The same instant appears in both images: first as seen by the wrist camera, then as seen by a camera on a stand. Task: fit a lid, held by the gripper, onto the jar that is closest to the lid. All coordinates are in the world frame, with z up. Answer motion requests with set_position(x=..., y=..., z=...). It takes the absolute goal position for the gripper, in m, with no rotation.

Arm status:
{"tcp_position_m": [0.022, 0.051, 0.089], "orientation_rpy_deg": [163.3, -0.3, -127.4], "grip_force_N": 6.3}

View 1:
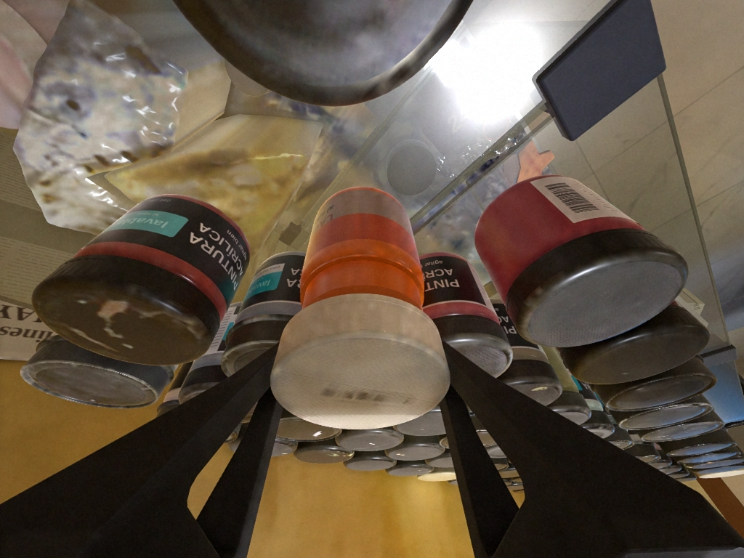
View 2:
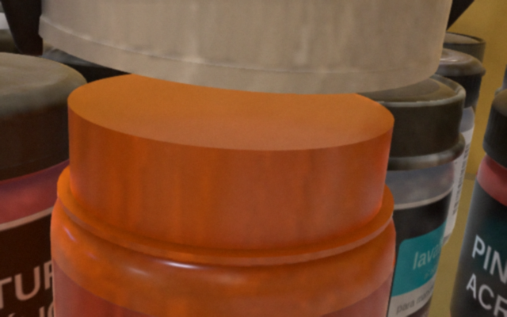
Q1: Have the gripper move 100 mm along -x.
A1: set_position(x=-0.078, y=0.051, z=0.089)
